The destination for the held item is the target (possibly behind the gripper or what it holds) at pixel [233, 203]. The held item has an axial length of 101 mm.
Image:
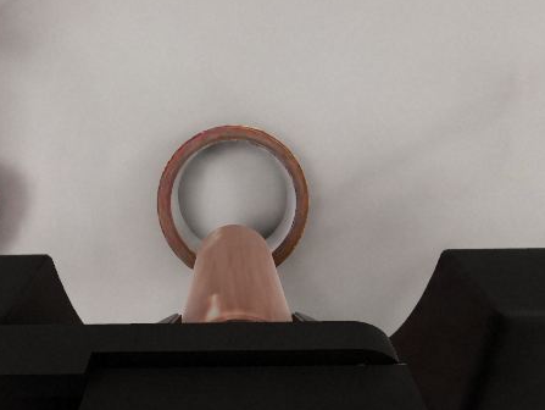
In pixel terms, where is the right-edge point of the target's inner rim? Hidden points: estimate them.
(296, 203)
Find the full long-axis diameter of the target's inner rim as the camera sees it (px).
128
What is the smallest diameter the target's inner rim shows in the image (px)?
124
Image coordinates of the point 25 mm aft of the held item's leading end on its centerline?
(234, 280)
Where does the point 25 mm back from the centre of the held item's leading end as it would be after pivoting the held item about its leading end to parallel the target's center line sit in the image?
(235, 277)
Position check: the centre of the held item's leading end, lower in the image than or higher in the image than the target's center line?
lower
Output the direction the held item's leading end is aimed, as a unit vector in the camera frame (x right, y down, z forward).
[0.01, 0.00, 1.00]
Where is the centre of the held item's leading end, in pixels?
(234, 262)
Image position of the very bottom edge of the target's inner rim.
(233, 268)
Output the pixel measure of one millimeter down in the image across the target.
1.7
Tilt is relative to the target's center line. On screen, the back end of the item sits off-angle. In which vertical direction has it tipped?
Down
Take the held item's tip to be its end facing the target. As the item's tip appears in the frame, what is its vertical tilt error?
Tip tilted up
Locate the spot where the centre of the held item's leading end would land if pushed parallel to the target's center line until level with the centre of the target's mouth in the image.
(233, 254)
